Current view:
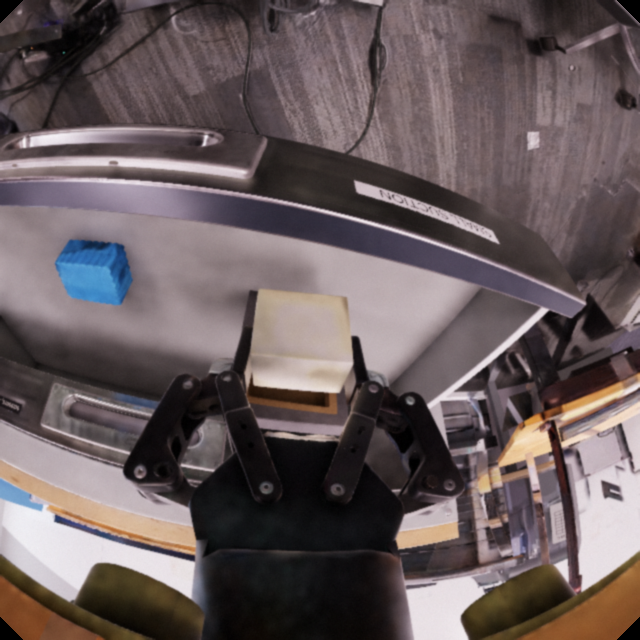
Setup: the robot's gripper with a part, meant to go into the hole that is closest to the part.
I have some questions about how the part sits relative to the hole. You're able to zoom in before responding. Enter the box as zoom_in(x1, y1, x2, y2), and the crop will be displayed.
zoom_in(230, 290, 370, 430)
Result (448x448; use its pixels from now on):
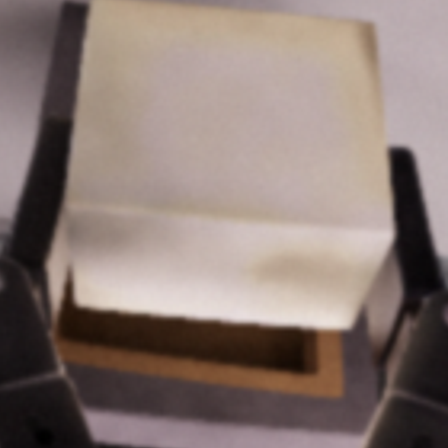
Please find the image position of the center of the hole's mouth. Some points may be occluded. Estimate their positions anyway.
(194, 260)
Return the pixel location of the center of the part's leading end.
(216, 218)
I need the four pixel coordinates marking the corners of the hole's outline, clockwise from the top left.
(80, 150), (314, 187), (318, 375), (53, 342)
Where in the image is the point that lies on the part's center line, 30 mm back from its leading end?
(231, 138)
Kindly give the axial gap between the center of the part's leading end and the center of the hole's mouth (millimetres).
23.1 mm
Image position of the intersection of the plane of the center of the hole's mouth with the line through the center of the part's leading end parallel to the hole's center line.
(194, 270)
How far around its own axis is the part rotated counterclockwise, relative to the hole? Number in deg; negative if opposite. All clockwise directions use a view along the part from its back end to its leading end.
0.5
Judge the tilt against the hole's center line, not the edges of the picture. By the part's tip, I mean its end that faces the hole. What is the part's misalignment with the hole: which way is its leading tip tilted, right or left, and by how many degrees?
Right, 5.8 degrees
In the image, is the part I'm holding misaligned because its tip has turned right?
Yes
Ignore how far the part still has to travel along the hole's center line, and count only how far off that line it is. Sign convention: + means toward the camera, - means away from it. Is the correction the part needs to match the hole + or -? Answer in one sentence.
The correction is -.
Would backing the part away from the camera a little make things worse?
No
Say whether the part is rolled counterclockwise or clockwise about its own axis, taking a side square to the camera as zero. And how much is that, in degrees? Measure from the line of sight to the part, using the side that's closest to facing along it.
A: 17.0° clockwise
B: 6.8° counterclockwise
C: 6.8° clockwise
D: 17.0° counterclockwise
B
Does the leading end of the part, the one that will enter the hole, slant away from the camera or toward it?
away
